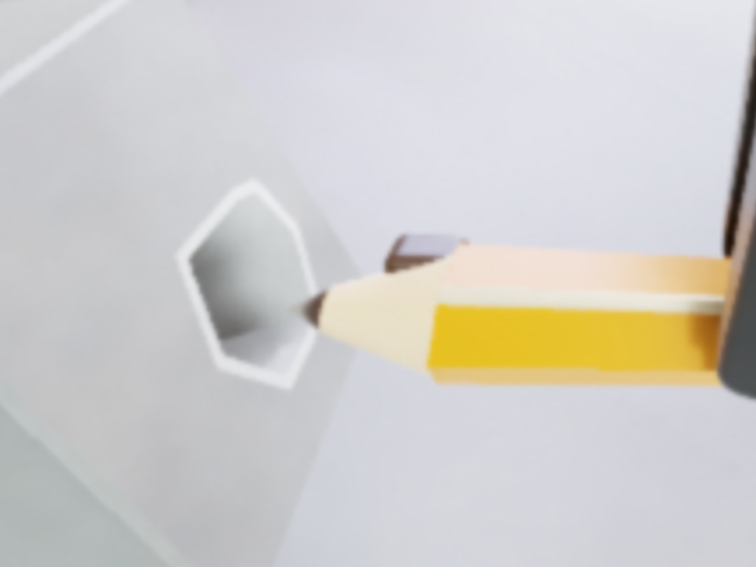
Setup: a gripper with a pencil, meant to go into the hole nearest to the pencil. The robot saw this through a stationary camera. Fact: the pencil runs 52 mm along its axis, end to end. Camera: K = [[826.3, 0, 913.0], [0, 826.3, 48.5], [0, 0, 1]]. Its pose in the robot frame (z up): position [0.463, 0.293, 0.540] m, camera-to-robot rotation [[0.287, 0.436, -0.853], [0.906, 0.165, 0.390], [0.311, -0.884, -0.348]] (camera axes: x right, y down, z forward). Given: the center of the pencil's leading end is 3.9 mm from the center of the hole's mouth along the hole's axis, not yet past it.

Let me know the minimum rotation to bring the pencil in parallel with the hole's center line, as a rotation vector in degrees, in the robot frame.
[23, -2, 4]
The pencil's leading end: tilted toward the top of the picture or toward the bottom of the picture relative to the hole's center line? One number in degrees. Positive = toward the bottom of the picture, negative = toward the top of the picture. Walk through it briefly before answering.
Leading end at (287, 308)
20 mm back along its center line: (593, 318)
If it were straight, that would be at (581, 220)
The difference has a component of 99.2 px toward the bottom of the picture
At about 13.44 px/mm, that's 99.2 / 13.44 = 7.4 mm
Its tail end leans asin(7.4 / 20) = 22° that way, so its leading end points toward the top of the picture
Answer: -22
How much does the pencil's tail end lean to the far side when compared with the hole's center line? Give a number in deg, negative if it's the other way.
9
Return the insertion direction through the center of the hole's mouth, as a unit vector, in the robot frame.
[0.00, -0.89, -0.46]
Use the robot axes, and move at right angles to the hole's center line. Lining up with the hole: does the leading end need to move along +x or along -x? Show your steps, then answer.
Move toward the bottom of the picture ≈ -2.3 mm, along [0.56, 0.39, -0.74]
Move to the far side ≈ 4.6 mm, along [-0.83, 0.26, -0.49]
x: -2.3 × 0.56 + 4.6 × -0.83 = -5.1 mm
Answer: -x
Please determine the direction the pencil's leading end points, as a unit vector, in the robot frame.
[-0.08, -0.99, -0.08]
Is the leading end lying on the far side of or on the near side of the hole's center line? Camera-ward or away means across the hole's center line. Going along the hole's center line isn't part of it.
near side
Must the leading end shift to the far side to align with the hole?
yes
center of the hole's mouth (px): (259, 283)
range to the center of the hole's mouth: 8.0 cm
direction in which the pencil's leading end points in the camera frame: [-0.95, -0.13, -0.29]
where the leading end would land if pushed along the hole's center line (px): (225, 326)
